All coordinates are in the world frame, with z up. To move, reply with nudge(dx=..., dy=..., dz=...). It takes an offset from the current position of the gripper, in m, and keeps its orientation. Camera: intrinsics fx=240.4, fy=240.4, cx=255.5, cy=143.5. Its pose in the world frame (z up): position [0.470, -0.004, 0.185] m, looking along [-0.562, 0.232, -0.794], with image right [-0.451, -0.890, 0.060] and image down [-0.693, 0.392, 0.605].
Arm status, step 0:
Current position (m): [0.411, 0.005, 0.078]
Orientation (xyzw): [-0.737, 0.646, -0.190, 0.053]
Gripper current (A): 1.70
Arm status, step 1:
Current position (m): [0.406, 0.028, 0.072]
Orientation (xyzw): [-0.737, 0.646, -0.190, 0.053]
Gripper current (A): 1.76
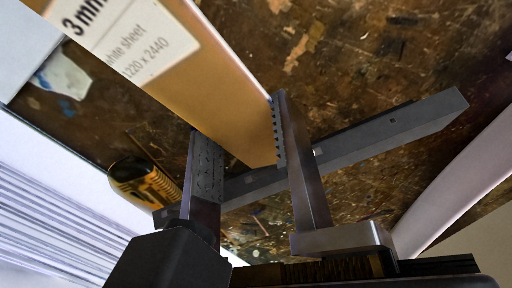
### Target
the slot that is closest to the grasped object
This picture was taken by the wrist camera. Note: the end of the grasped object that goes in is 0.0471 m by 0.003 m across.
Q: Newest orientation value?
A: [-0.737, 0.646, -0.190, 0.053]

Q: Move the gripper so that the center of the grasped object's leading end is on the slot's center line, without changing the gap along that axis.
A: nudge(dx=0.000, dy=0.003, dz=0.000)
